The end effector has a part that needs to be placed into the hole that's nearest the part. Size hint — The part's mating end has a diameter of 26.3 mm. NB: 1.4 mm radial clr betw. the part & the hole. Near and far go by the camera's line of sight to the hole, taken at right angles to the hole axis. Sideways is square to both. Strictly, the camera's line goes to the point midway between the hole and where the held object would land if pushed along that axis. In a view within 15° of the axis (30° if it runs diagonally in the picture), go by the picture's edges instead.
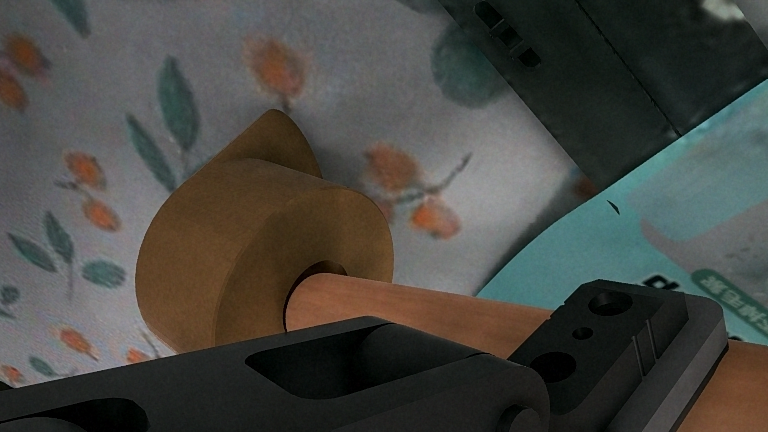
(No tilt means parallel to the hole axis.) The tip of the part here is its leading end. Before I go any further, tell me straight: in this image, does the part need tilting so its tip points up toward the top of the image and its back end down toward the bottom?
Yes
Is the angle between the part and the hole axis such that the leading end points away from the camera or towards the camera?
Away
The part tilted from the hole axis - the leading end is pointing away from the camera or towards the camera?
Away
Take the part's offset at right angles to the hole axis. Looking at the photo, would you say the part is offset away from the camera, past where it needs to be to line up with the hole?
No
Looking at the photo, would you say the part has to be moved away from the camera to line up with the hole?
Yes
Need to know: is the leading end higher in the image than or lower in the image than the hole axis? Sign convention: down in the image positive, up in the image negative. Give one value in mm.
3
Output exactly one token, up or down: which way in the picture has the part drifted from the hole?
down
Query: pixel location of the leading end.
(317, 312)
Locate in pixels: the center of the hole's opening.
(317, 302)
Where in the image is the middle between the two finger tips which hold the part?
(663, 405)
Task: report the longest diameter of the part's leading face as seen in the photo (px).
79 px
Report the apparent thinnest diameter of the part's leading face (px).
63 px
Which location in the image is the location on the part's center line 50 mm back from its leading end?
(428, 342)
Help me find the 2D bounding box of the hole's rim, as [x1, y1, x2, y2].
[282, 260, 349, 344]
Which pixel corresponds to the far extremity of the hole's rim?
(341, 315)
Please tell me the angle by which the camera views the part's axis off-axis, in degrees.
36°
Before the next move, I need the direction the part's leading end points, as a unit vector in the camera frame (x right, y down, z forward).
[-0.66, -0.02, 0.75]
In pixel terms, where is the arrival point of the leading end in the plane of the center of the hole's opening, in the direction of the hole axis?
(310, 308)
